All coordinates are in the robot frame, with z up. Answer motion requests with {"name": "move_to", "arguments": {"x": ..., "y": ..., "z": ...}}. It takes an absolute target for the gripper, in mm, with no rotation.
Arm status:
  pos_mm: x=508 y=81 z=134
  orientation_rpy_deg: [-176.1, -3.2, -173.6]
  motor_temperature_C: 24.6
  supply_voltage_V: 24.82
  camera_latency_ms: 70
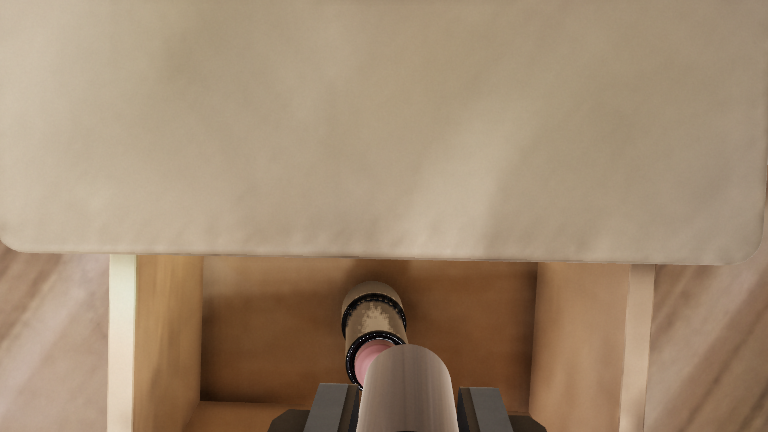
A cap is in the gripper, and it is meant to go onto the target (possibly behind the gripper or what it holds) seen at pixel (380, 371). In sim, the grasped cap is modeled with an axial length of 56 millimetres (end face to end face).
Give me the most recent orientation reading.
[-176.1, -3.2, -173.6]

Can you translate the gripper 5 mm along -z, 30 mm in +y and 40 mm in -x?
{"name": "move_to", "arguments": {"x": 468, "y": 111, "z": 129}}
